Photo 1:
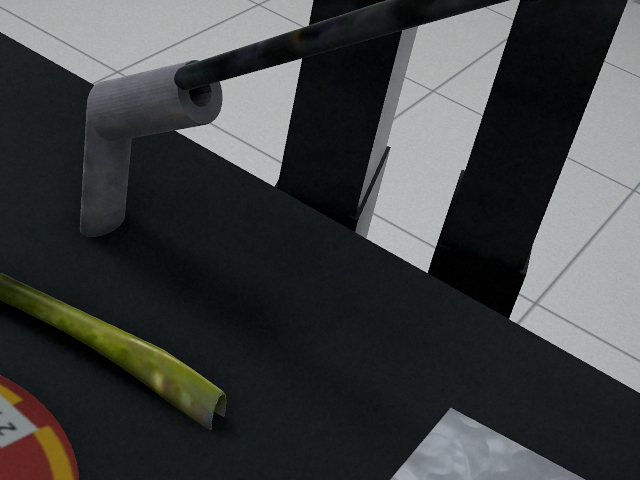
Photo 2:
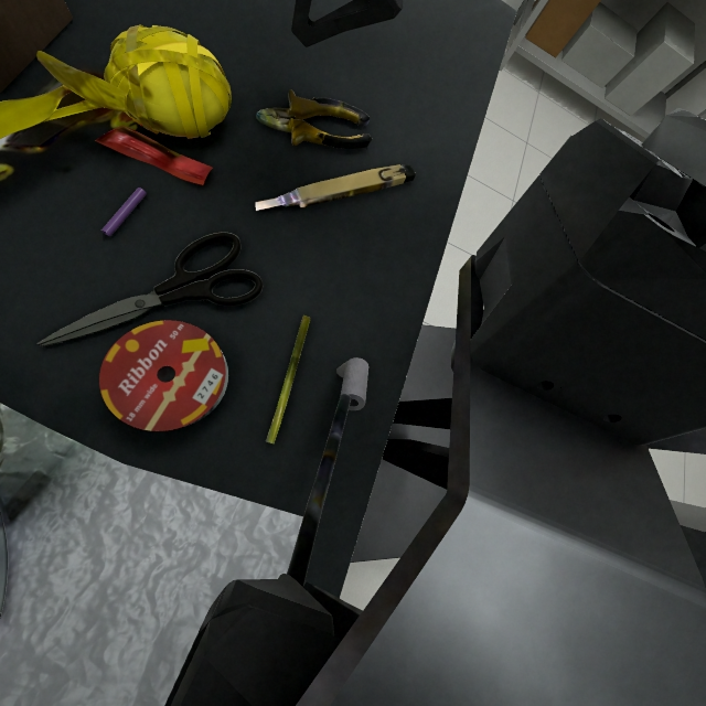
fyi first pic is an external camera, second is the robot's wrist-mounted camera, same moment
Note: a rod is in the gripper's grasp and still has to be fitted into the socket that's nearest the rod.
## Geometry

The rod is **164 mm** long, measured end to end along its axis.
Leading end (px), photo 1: (182, 79)
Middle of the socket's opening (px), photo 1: (200, 92)
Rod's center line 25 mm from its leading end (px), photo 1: (242, 61)
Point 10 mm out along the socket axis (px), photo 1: (226, 86)
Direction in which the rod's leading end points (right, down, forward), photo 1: [-0.71, 0.08, 0.70]
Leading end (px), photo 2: (346, 396)
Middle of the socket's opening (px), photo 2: (352, 402)
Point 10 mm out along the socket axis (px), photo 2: (350, 414)
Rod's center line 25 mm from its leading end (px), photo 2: (338, 424)
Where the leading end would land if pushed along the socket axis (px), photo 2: (346, 394)
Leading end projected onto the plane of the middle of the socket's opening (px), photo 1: (177, 80)
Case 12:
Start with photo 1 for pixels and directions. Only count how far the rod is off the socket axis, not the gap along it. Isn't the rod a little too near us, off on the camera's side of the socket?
Yes
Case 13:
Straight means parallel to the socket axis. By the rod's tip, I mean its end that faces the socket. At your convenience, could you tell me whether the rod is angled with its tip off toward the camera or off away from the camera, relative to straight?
Away
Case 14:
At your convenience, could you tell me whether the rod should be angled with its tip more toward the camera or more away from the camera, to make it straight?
Toward
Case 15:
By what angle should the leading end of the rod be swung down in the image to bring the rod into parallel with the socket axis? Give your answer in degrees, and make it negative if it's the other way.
-3
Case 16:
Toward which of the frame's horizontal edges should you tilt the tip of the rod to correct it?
Toward the top edge
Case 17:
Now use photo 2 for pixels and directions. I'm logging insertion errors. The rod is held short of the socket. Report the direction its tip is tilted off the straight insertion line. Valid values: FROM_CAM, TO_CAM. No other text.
FROM_CAM
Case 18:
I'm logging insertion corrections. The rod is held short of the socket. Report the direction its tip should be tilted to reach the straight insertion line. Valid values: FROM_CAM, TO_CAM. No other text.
TO_CAM
